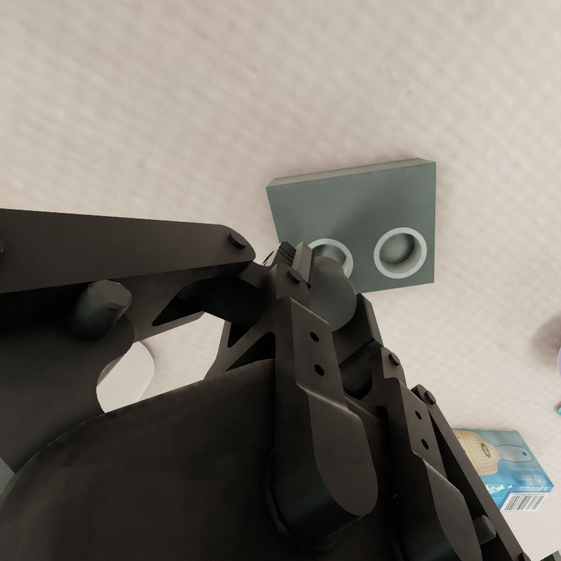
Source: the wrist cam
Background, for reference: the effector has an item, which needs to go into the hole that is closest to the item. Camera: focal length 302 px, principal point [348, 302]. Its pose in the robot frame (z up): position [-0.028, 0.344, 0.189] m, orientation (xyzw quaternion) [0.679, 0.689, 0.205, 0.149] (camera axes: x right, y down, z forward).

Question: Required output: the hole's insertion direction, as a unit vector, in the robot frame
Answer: [0.00, 0.00, -1.00]

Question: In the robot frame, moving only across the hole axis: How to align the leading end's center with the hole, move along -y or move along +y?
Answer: +y

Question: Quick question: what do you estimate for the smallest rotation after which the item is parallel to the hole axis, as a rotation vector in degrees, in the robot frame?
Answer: [-3, -2, 0]

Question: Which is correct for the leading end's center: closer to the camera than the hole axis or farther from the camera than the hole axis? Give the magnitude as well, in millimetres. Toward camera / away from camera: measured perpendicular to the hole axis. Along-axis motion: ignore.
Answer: 1.7 mm closer

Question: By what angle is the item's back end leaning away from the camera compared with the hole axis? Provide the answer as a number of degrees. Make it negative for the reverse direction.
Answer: 2.3

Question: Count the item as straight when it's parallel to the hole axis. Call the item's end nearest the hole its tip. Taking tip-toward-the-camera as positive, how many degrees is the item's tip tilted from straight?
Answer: 2.3 degrees

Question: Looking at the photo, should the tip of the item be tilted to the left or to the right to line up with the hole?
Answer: To the left.

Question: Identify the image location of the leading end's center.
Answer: [323, 275]

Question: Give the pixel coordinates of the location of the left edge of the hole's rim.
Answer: [304, 265]

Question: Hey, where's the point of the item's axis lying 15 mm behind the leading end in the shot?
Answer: [321, 290]

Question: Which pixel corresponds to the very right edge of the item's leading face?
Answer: [344, 275]

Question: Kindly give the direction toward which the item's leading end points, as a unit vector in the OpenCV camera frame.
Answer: [-0.02, -0.52, 0.85]

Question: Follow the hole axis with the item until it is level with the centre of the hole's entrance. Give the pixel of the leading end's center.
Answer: [323, 261]
